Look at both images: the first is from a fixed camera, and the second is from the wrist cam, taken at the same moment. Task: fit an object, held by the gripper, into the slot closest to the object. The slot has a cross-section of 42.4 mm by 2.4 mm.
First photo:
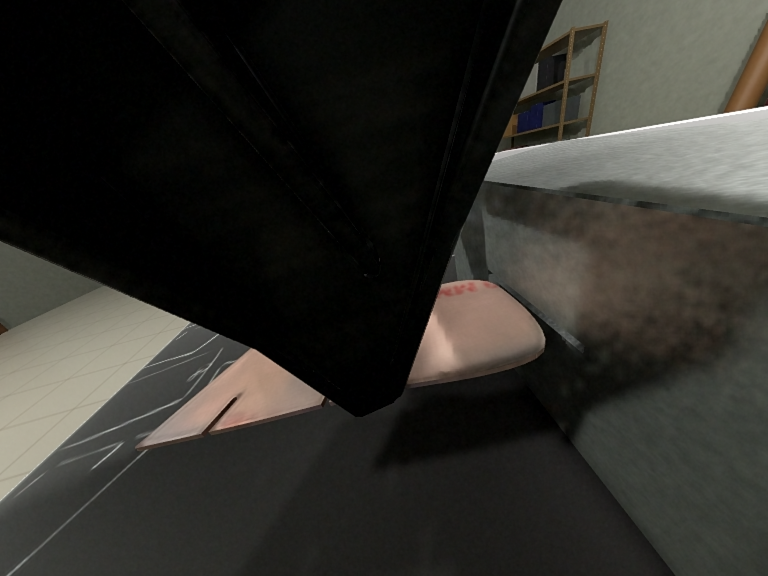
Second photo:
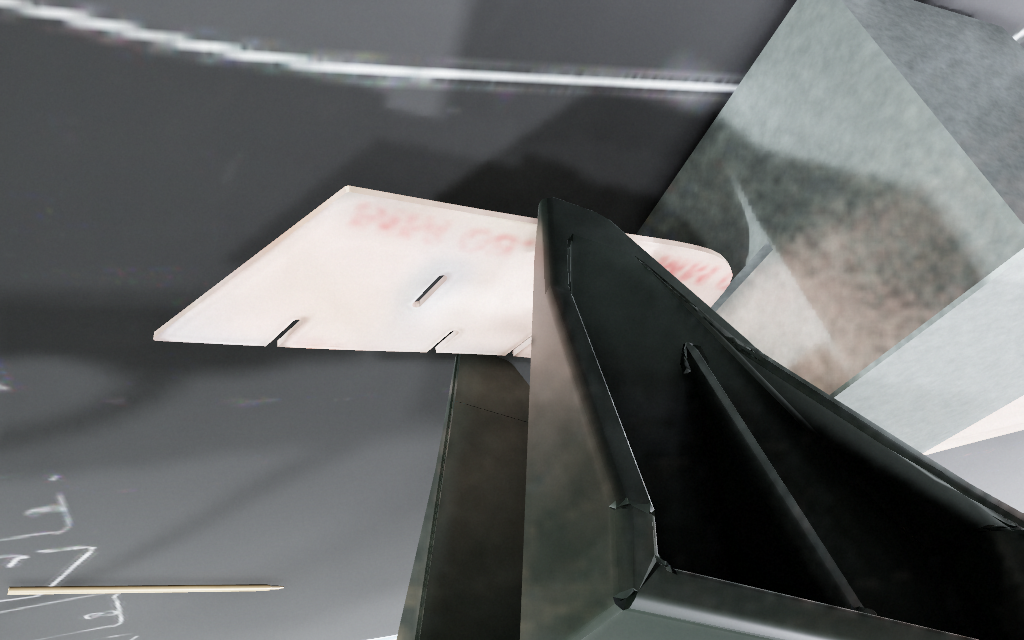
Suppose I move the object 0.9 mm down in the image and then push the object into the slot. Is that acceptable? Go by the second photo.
No. That move goes the wrong way. Move the object 0.9 mm up in the image. Then slide it straight in.
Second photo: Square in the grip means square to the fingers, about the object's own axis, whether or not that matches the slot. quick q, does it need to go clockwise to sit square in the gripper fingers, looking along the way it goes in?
no
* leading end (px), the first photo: (516, 302)
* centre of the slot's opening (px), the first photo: (523, 300)
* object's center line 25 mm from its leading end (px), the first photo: (435, 324)
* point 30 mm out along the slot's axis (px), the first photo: (427, 327)
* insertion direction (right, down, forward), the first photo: [0.96, -0.28, -0.03]
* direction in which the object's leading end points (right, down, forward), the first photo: [0.96, -0.28, -0.03]
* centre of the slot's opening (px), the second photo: (712, 308)
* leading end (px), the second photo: (702, 312)
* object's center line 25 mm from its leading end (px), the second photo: (604, 307)
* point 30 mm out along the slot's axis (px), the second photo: (593, 302)
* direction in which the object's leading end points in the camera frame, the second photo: [0.92, 0.04, 0.39]
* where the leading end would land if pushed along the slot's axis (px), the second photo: (712, 312)
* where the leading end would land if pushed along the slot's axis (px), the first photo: (524, 299)
